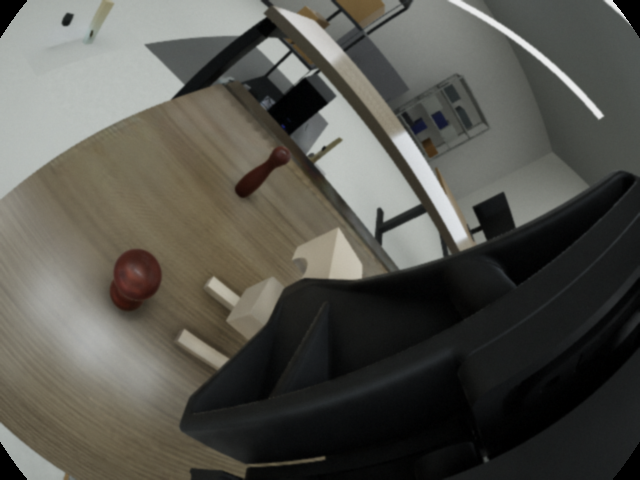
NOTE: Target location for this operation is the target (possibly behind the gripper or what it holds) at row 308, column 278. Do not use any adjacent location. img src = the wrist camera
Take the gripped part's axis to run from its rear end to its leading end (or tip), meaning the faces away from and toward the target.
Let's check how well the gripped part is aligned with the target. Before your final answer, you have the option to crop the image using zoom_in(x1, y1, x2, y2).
zoom_in(190, 220, 370, 400)
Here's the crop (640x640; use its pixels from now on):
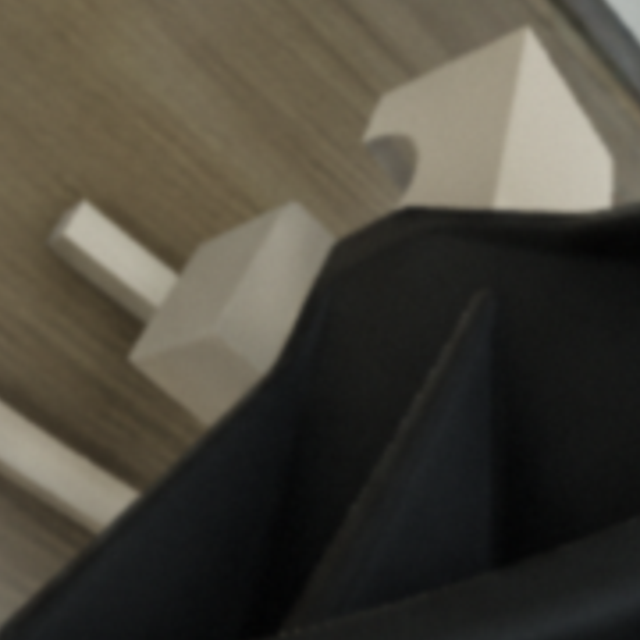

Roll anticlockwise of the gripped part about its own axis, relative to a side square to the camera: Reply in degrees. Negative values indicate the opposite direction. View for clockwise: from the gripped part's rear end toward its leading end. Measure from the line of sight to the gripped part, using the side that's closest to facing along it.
34

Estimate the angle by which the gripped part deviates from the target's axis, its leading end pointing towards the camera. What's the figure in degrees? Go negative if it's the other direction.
12

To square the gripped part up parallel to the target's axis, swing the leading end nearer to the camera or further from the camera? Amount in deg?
Further, 12°

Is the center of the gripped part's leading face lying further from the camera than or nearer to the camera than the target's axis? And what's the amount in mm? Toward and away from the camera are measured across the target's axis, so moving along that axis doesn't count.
Nearer, 2.3 mm

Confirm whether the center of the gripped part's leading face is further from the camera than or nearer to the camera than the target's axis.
Nearer
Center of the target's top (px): [315, 313]
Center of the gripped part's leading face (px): [390, 277]
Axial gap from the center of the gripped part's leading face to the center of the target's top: 21.0 mm
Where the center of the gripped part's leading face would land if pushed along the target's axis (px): [302, 308]
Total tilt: 12°
